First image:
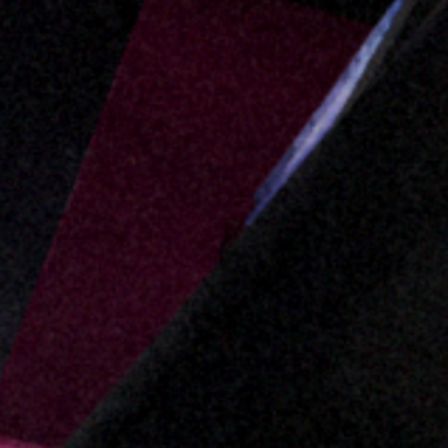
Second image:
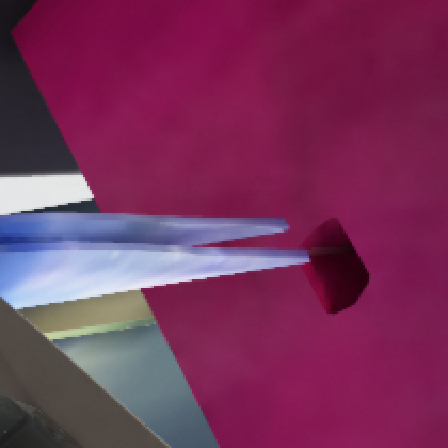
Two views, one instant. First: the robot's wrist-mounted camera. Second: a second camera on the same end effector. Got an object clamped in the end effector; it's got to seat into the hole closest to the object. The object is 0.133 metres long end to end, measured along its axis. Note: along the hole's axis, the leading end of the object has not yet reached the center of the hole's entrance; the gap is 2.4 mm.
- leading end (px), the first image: [252, 209]
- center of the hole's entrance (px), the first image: [246, 244]
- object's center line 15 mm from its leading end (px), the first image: [304, 153]
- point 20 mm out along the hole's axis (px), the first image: [282, 131]
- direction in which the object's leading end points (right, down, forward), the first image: [-0.49, 0.51, 0.71]
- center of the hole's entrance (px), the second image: [333, 267]
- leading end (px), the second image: [294, 240]
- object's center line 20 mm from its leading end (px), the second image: [198, 249]
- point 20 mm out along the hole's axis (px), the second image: [178, 278]
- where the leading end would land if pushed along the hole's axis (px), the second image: [311, 239]
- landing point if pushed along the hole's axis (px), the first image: [248, 222]
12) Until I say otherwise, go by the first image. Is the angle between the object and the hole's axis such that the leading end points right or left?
left
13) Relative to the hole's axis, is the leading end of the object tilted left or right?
left
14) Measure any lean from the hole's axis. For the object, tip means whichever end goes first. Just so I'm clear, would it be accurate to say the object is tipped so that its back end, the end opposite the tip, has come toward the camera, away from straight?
Yes
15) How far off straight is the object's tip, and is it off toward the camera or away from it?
10°, away from the camera
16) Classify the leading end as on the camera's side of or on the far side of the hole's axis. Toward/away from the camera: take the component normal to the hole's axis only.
far side
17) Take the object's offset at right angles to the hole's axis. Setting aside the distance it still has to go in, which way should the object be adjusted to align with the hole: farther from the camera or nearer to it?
Nearer
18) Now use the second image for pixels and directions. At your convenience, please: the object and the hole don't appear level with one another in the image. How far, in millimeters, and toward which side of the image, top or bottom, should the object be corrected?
Toward the bottom, 2.6 mm
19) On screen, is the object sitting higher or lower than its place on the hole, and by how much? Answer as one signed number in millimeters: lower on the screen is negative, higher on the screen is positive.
+2.6 mm
